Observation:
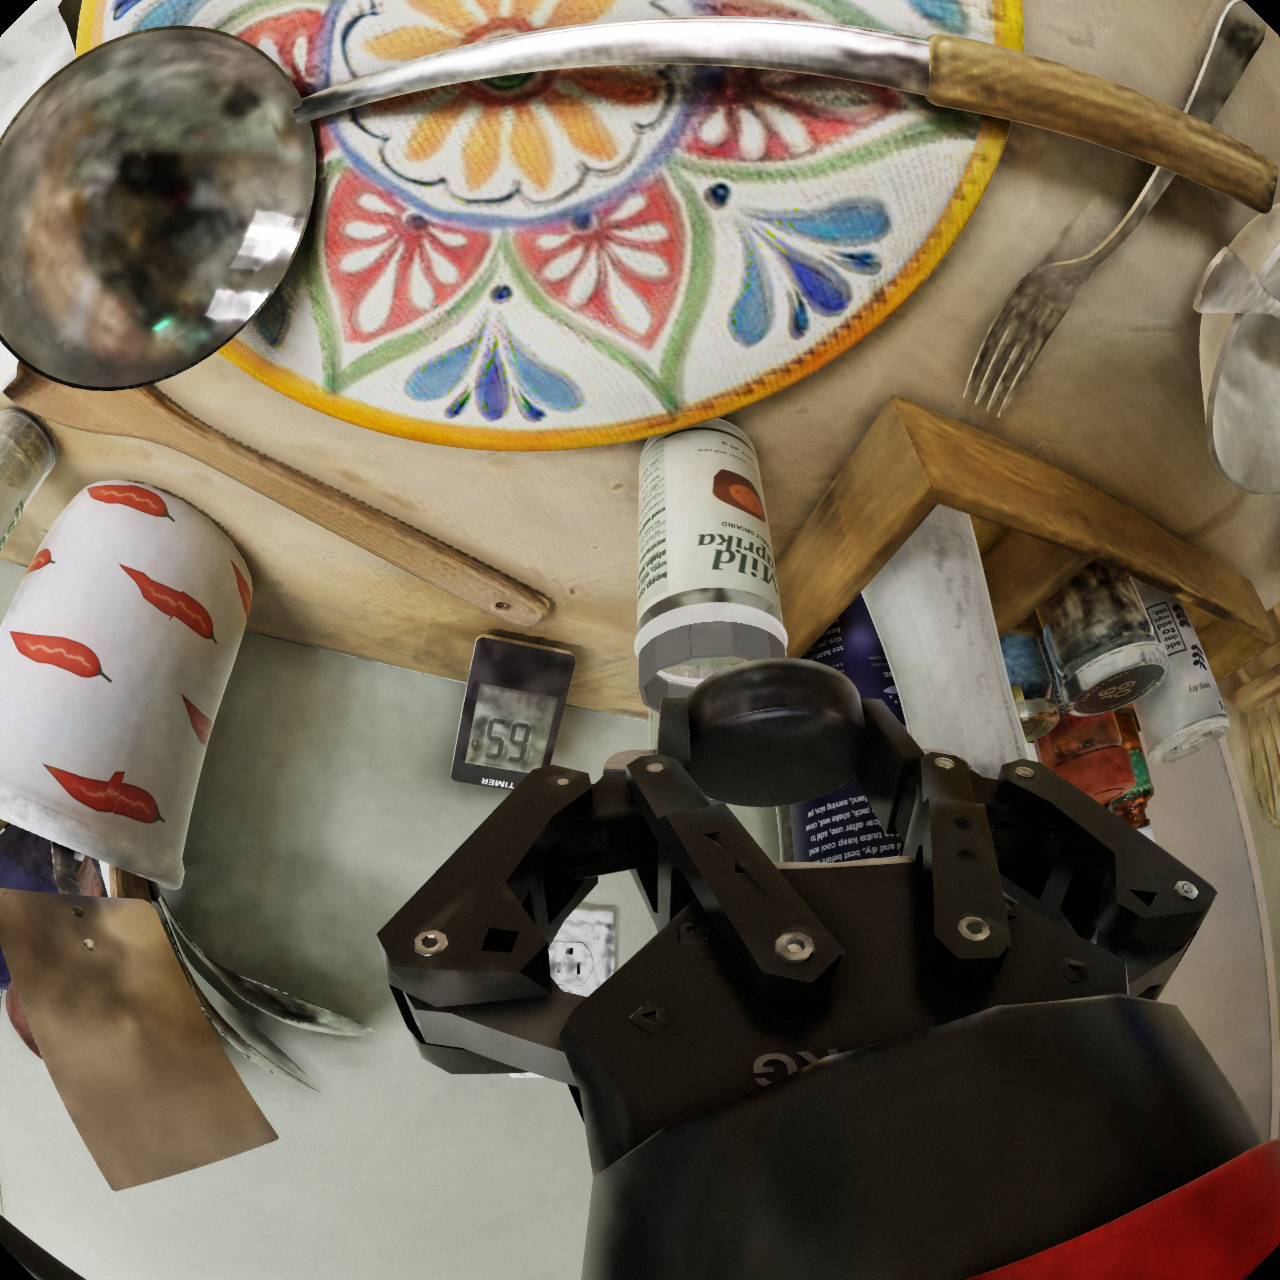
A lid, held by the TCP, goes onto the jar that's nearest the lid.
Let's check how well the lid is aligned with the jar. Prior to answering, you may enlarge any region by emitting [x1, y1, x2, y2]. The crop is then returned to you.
[570, 390, 1000, 820]
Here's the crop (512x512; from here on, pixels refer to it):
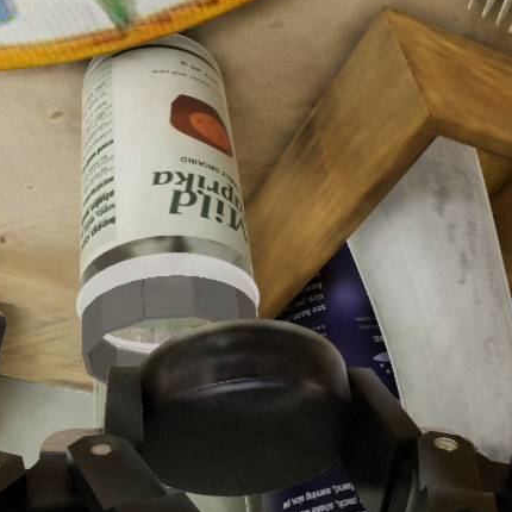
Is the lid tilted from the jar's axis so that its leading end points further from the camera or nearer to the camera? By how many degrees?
11.3° further
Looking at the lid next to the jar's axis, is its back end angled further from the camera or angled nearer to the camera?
Nearer
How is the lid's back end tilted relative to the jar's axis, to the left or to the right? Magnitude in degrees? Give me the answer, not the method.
0.1° left
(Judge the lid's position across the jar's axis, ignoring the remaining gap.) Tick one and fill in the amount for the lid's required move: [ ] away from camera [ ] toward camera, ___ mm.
Away from camera, 6.1 mm
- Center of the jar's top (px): (171,359)
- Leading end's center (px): (239,389)
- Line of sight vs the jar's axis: 63.4°
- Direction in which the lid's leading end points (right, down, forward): [0.04, -0.73, 0.68]
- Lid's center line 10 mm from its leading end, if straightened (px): (242,428)
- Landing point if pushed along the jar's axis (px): (234,342)
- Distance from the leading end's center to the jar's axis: 17.0 mm
